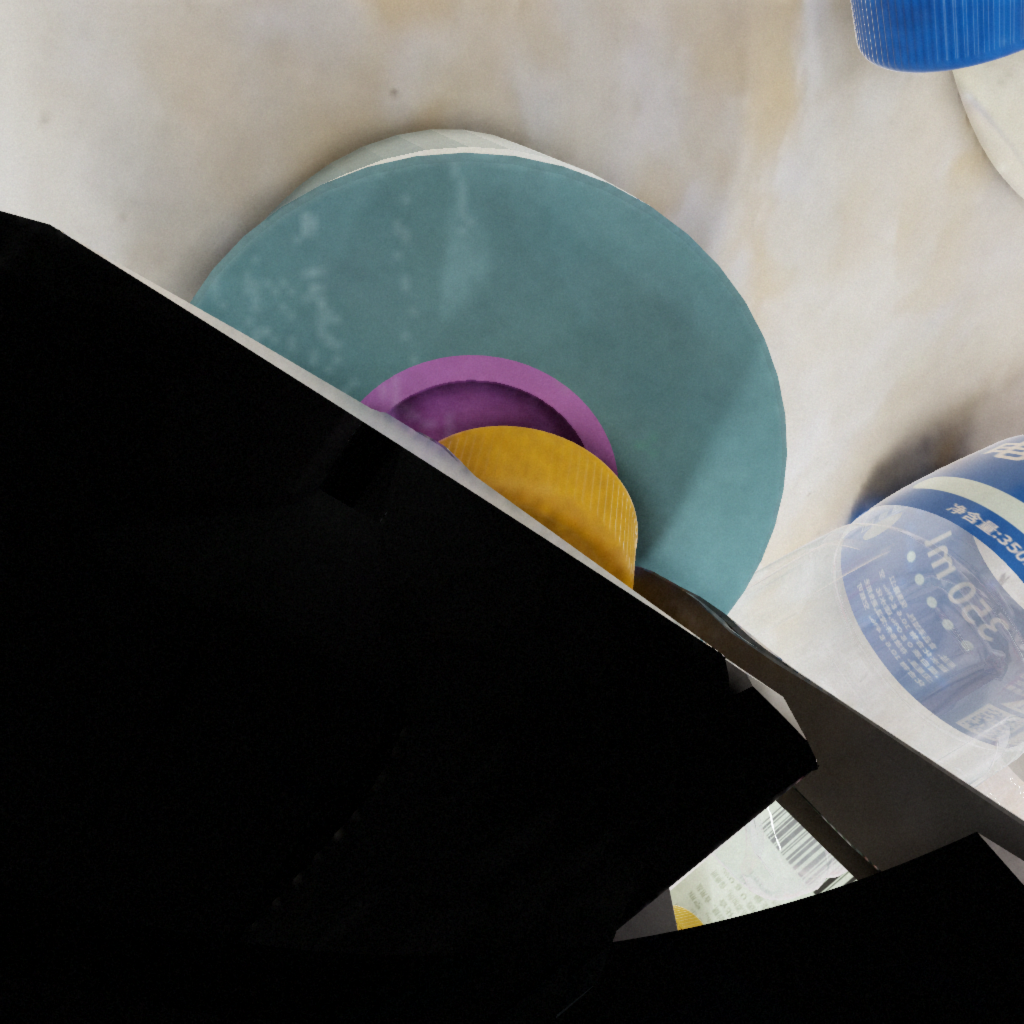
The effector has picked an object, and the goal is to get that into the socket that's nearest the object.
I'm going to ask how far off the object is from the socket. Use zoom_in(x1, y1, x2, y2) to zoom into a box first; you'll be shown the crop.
zoom_in(210, 150, 780, 720)
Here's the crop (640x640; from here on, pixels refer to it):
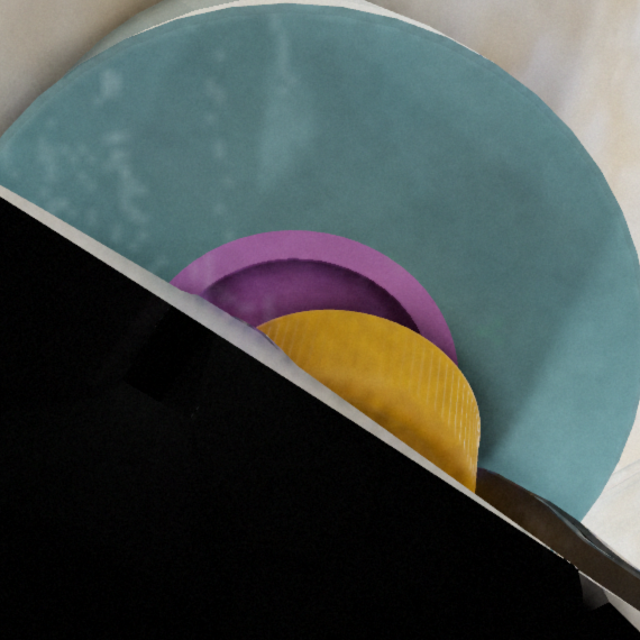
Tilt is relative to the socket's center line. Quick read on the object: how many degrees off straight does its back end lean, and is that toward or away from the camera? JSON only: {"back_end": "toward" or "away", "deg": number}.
{"back_end": "away", "deg": 13}
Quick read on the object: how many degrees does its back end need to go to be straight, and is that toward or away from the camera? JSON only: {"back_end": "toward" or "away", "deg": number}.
{"back_end": "toward", "deg": 13}
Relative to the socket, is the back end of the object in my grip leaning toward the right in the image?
No
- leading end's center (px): [342, 423]
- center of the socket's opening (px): [296, 390]
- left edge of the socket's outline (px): [159, 391]
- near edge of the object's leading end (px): [337, 308]
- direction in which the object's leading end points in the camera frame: [0.14, -0.63, 0.76]
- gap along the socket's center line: 5 mm
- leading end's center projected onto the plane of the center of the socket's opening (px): [340, 402]
